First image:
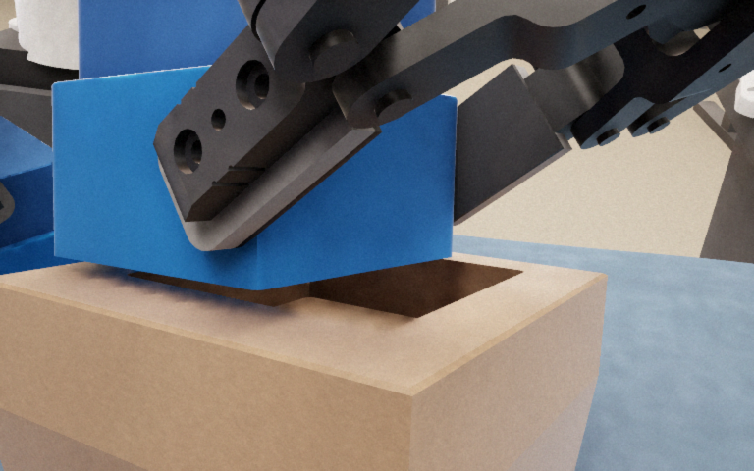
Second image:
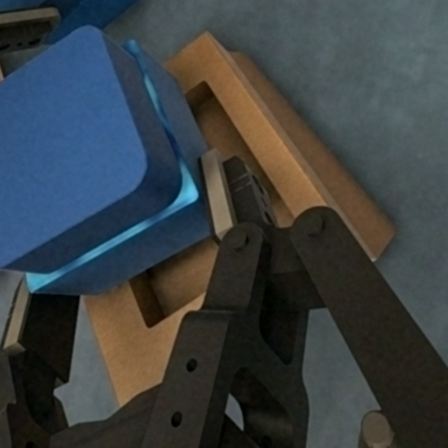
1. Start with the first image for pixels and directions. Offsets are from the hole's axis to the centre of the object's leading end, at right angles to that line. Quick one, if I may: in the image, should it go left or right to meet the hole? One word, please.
right
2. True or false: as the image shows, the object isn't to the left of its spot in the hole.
False
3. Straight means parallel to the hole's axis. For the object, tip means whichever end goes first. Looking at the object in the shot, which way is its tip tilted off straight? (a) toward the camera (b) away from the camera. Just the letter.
a
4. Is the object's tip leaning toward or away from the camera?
It's leaning toward the camera.
